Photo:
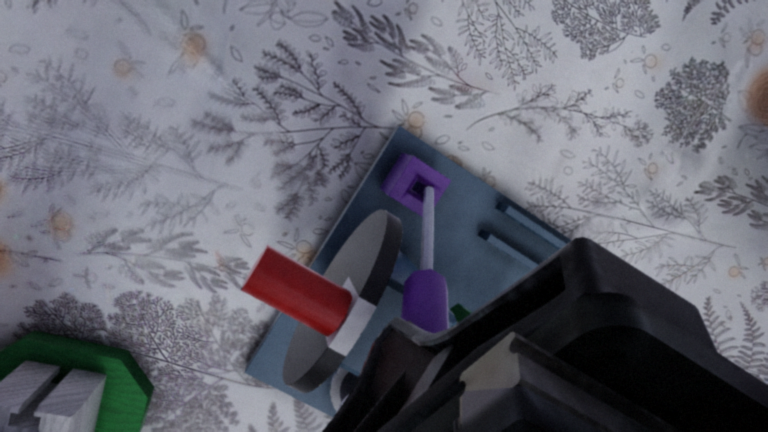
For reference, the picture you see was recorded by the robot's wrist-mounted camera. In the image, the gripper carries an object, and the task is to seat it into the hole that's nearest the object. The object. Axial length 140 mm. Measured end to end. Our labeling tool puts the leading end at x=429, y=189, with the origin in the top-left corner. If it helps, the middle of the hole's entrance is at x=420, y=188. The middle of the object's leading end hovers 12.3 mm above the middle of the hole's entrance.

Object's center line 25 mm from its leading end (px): x=428, y=211
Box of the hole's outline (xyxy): [406, 174, 433, 201]
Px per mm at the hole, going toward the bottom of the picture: 1.8
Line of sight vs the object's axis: 26°
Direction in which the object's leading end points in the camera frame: [0.09, -0.49, 0.87]
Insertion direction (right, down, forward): [-0.15, -0.17, 0.97]
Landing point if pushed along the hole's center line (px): x=423, y=186

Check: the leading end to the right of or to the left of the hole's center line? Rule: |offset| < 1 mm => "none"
Right

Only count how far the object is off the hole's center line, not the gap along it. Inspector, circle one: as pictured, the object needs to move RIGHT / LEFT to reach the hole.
Left

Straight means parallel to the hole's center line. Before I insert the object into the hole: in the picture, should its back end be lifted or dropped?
Lifted

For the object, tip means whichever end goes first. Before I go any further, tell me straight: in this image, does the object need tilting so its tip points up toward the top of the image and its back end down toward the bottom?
No

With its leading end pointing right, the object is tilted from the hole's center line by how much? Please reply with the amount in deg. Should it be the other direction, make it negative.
13

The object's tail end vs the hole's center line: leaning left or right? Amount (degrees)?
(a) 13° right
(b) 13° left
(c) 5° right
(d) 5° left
b
